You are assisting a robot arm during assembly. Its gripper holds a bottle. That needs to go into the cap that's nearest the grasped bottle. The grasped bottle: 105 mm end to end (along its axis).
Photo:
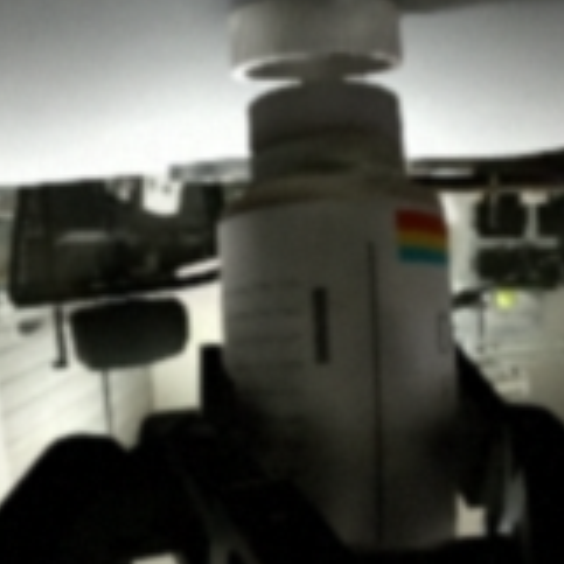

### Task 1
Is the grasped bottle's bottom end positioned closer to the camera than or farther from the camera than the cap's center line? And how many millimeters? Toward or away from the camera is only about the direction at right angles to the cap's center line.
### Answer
Unclear from this view: probably between 12 mm closer and 9 mm farther. A closer look or another angle would help.
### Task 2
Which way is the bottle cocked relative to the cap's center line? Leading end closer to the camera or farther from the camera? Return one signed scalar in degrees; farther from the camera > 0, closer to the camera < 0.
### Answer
13
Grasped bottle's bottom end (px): (323,107)
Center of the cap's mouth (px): (317,69)
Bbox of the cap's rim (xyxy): [242, 55, 393, 82]
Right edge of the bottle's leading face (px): (399,103)
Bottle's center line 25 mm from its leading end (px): (331,215)
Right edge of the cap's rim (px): (392,66)
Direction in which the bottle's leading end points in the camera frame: [-0.03, -1.00, 0.06]
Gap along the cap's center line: 9 mm
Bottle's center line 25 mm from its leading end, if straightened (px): (330,217)
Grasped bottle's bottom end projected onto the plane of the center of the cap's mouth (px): (320,67)
